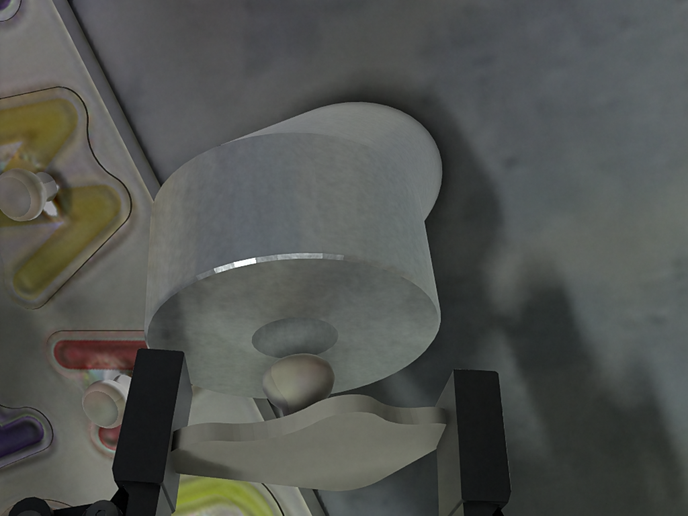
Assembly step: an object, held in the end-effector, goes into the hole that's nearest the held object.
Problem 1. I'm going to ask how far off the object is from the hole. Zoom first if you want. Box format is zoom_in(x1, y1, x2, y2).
zoom_in(180, 280, 380, 480)
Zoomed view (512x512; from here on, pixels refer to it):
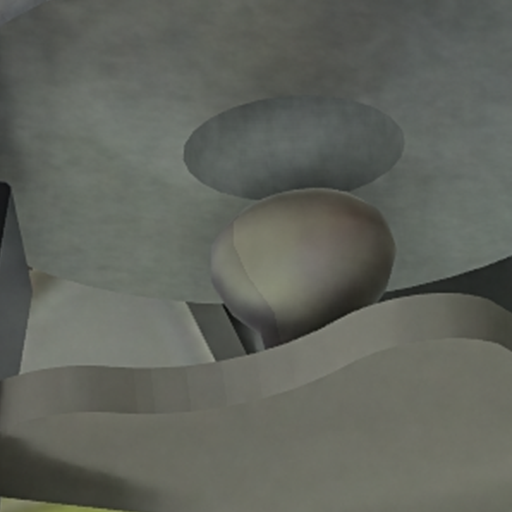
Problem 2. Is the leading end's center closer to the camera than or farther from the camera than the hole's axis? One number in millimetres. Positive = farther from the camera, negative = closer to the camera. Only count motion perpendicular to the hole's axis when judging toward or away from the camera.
2
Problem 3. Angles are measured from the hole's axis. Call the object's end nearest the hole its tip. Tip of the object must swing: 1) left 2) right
2
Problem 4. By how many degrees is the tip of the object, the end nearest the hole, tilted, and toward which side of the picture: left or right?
5° to the left
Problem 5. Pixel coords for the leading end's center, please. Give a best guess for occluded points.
[295, 212]
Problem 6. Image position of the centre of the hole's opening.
[294, 150]
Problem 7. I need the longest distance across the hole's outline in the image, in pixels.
223
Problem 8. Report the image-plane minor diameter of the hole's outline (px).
106
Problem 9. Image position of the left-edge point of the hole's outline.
[182, 158]
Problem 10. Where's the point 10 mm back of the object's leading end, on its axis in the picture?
[318, 347]
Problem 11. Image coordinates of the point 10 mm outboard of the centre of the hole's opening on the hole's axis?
[302, 286]
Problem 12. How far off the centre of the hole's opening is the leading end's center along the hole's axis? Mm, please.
4 mm
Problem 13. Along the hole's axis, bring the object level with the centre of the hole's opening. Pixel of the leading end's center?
[292, 165]
